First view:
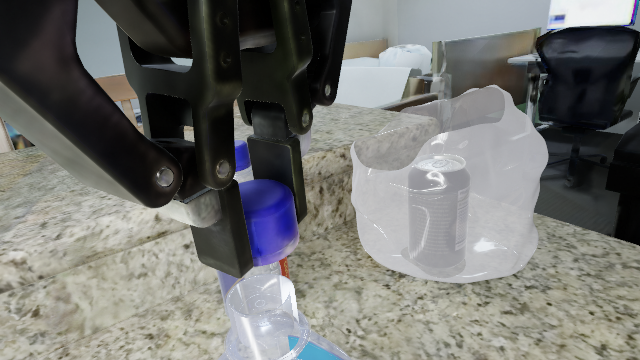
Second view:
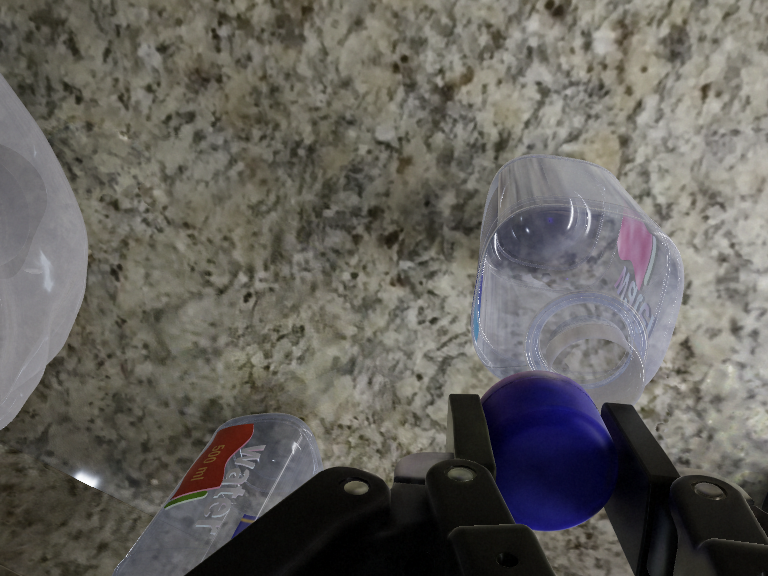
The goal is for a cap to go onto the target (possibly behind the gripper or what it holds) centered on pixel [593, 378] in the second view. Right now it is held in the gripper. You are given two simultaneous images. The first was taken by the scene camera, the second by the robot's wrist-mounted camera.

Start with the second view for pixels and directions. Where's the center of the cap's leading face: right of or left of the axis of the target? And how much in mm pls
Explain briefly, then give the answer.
Leading end at [534, 429], target at [593, 378]
Gap along the axis ≈ 12.3 mm
Pushed straight on, it lands at [532, 404]
Its miss has a component of 65.7 px left
Scale that way ≈ 4.02 px/mm
Offset = 65.7 / 4.02 = 16.3 mm
So: 16.3 mm left
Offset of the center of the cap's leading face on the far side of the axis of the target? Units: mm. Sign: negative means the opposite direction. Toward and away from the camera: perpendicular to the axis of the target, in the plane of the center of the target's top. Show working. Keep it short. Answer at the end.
The second view: leading end at [534, 429], target at [593, 378]
The first view: leading end at [261, 241], target at [260, 293]
Let g be the gap along the axis, d the offset away from the second view's camera, and s the offset to the right in the second view
s ≈ -16.3 mm
In the second view it looks 8.4 mm out along the axis: 0.46 g + 0.89 d + 0.09 s = 8.4
In the first view it looks 19.8 mm out along the axis: 0.8 g + 0.31 d - 0.52 s = 19.8
Solving: g = 12.3 mm, d = 4.7 mm
So: +4.7
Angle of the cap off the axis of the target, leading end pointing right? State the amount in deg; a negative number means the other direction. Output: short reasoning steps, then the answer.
Leading end at [534, 429]
20 mm back along its center line: [548, 472]
If it were straight, that would be at [539, 477]
The difference has a component of 9.9 px right
At about 4.74 px/mm, that's 9.9 / 4.74 = 2.1 mm
Its back end leans asin(2.1 / 20) = 6° that way, so its leading end points left
So: -6
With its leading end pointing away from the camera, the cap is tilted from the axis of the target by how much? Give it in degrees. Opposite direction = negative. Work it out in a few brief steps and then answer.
If it were straight, the cap would be seen about 30° from end-on
It's seen about 28° from end-on
Its back end leans 30 - 28 = 2° towards the camera, so its leading end points away from the camera
So: +2
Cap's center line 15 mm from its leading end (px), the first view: [255, 209]
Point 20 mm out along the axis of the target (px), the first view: [251, 247]
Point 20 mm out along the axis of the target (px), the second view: [605, 417]
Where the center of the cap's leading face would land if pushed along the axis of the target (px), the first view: [265, 266]
